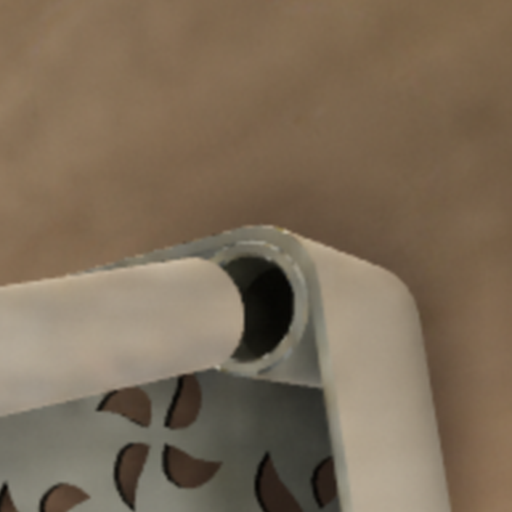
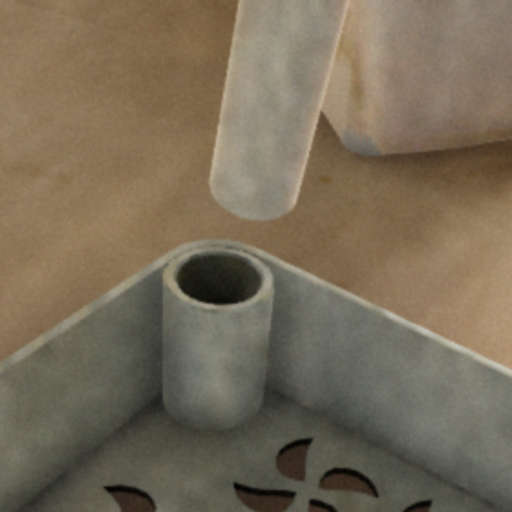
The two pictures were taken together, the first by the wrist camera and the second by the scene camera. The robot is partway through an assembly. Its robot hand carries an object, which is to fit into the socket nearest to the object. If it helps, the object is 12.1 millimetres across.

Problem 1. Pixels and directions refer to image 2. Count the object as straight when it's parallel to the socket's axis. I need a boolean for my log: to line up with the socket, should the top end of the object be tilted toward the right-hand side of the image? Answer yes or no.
no

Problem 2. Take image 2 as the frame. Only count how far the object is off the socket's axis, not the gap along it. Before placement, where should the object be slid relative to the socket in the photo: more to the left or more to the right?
It should be slid more to the left.

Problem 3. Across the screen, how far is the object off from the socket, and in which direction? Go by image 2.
4.1 mm to the right

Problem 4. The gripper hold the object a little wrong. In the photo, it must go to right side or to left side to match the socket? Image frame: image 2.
Left side

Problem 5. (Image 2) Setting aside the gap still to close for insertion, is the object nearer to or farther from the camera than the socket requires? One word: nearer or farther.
farther

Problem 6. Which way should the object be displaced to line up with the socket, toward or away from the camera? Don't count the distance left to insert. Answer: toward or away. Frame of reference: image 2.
toward

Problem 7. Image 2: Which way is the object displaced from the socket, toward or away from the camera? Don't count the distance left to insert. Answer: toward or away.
away

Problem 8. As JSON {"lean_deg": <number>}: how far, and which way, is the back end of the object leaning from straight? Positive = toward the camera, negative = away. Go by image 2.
{"lean_deg": 12}

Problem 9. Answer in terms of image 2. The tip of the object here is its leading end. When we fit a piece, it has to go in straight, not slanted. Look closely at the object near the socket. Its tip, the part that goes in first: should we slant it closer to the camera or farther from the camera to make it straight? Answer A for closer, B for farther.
A

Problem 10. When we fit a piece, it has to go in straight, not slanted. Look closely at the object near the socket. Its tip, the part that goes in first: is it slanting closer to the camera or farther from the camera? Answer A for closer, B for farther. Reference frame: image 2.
B
